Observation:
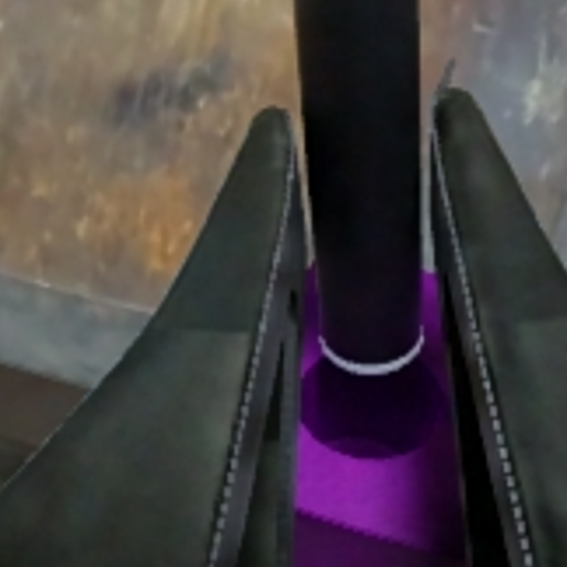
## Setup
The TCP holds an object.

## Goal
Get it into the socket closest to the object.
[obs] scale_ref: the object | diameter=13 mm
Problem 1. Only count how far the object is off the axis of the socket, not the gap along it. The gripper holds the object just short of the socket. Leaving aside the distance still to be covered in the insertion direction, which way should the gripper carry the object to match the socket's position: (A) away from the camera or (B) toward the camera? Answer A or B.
B

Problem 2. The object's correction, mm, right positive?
1.0 mm

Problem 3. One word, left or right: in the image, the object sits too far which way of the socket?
left

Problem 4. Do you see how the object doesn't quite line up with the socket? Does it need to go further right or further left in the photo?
It needs to go further right.

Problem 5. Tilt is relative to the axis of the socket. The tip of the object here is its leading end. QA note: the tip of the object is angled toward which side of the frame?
Right

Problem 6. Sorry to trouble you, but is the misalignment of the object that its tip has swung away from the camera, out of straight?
No

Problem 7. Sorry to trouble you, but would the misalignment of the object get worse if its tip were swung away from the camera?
No

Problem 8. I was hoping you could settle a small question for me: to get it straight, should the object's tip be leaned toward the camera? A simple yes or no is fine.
No
